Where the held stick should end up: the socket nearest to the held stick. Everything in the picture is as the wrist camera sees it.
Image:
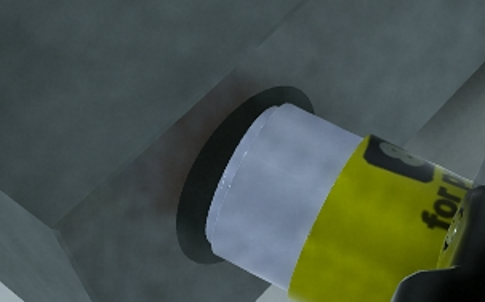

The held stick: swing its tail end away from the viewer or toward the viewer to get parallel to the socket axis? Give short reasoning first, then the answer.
If it were straight, the held stick would be seen about 59° from end-on
It's seen about 77° from end-on
Its tail end leans 77 - 59 = 18° away from the viewer, so its leading end points toward the viewer
Answer: toward
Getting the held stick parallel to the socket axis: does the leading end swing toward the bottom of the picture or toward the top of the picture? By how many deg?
up, 6 degrees
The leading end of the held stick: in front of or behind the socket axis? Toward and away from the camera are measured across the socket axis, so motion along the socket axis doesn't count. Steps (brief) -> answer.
Leading end at [241, 173], socket at [249, 177]
Gap along the axis ≈ 4.1 mm
Pushed straight in, it lands at [223, 161]
Its miss has a component of 30.4 px toward the viewer
Scale that way ≈ 3.12 px/mm
Offset = 30.4 / 3.12 = 9.7 mm
Answer: in front
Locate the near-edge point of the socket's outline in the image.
[202, 147]
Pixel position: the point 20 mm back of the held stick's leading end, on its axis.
[353, 228]
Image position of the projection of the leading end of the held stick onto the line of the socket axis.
[267, 188]
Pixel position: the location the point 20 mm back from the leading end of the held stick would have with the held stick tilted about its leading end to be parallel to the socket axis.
[337, 235]
